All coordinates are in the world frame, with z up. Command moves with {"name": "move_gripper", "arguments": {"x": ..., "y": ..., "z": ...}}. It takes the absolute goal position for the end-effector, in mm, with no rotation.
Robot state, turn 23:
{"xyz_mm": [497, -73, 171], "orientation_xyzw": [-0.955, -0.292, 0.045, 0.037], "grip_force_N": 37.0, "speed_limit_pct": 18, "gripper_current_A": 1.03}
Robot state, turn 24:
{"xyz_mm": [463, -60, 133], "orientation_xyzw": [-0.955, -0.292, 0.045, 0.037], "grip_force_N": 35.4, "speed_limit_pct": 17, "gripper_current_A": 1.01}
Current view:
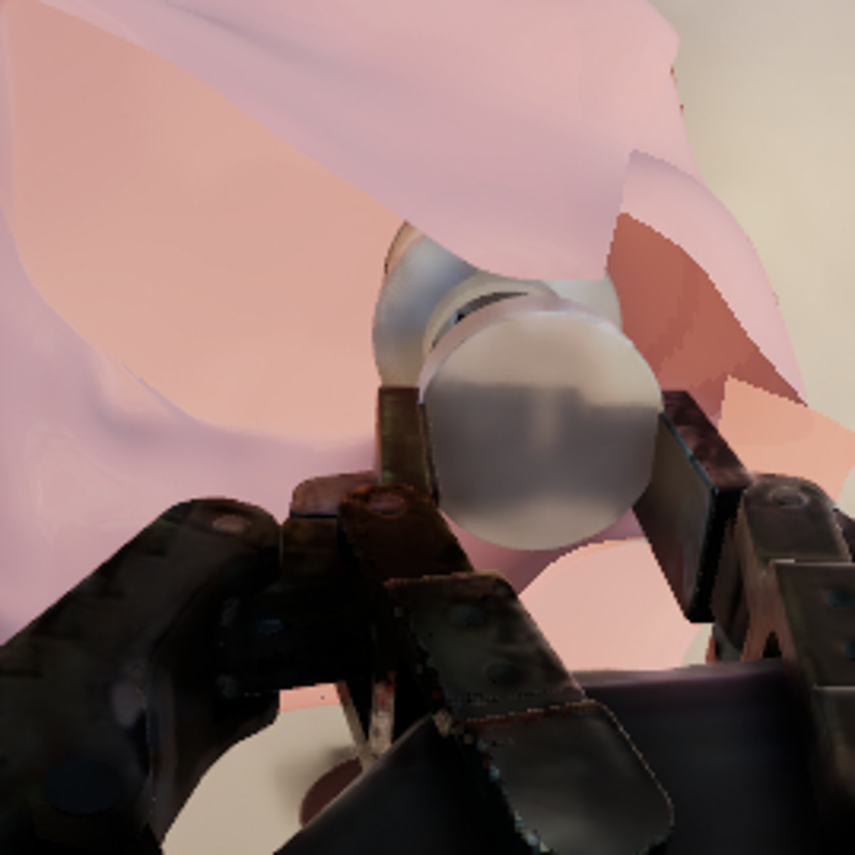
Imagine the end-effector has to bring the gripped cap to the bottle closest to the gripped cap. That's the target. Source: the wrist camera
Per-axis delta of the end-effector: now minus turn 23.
[-34, 13, -38]

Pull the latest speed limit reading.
17%
